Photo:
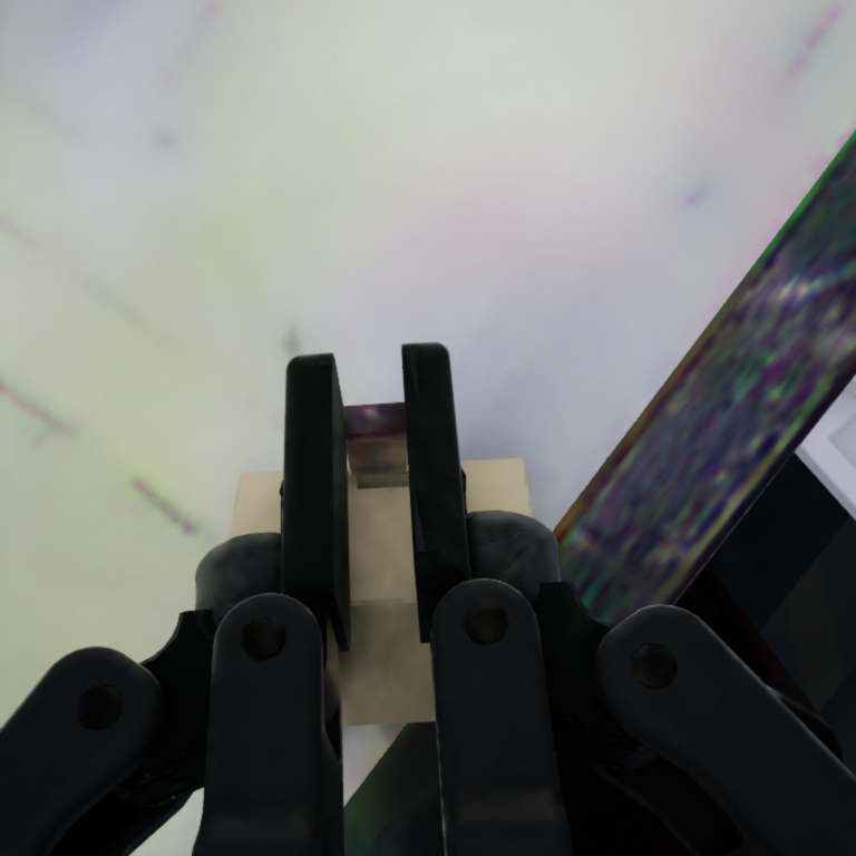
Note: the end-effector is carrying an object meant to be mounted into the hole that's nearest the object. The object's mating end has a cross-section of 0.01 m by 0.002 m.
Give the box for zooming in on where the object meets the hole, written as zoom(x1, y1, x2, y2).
zoom(250, 320, 470, 540)
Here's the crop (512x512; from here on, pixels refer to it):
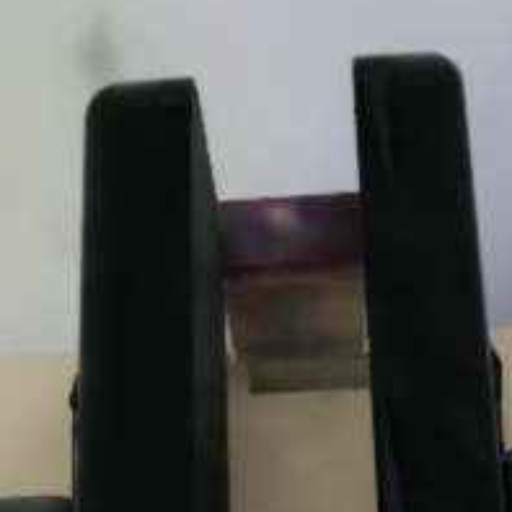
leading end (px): [299, 350]
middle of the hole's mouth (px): [324, 374]
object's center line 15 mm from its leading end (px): [292, 256]
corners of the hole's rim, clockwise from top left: [247, 363], [400, 355], [402, 386], [246, 394]
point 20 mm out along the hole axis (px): [305, 154]
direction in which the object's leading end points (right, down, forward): [-0.01, 0.47, 0.88]
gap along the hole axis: 0.8 mm
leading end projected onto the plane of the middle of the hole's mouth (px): [300, 358]
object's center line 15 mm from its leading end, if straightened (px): [284, 187]

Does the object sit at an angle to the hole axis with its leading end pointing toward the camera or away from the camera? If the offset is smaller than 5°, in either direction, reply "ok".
away

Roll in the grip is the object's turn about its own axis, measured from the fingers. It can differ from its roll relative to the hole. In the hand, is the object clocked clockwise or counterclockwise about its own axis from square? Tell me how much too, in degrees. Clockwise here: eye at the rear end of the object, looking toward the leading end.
counterclockwise, 1°

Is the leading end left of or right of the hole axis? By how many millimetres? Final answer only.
left, 1.6 mm

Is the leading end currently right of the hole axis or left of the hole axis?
left

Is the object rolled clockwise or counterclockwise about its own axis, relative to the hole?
counterclockwise

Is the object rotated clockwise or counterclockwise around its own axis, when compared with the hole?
counterclockwise

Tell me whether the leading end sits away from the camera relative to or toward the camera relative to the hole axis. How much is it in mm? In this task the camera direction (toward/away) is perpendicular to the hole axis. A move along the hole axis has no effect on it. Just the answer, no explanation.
away, 2.2 mm

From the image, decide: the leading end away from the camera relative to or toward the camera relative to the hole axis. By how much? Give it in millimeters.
away, 2.2 mm
